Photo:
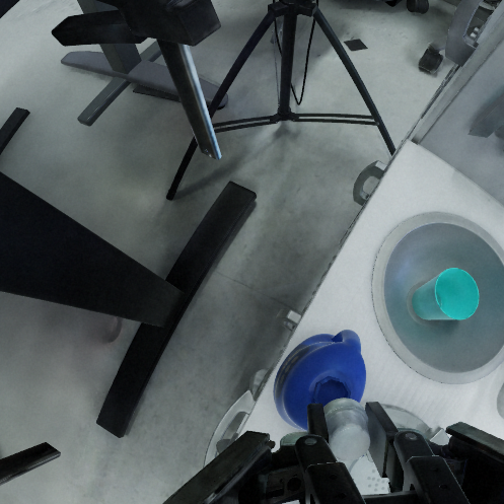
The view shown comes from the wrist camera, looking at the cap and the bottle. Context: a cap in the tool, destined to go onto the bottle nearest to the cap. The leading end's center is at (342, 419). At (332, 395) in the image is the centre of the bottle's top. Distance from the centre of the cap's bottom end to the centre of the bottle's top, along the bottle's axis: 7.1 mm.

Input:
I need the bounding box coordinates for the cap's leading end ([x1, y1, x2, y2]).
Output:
[317, 397, 366, 439]
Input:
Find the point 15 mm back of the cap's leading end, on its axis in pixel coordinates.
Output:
(347, 434)
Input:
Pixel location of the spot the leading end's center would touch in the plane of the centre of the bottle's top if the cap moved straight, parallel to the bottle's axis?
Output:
(339, 416)
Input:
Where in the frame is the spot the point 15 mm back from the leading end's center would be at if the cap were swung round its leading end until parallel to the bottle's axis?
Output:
(348, 425)
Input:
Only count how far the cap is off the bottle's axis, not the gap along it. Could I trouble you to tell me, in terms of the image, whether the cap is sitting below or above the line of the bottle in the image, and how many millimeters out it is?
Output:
Below, 11.3 mm
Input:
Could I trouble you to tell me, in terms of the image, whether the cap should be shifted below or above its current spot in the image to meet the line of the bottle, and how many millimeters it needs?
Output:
Above, 11.3 mm
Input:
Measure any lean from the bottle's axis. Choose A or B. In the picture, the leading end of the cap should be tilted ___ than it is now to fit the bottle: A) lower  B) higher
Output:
A
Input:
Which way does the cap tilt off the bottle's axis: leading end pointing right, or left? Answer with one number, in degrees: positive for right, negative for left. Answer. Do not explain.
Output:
2
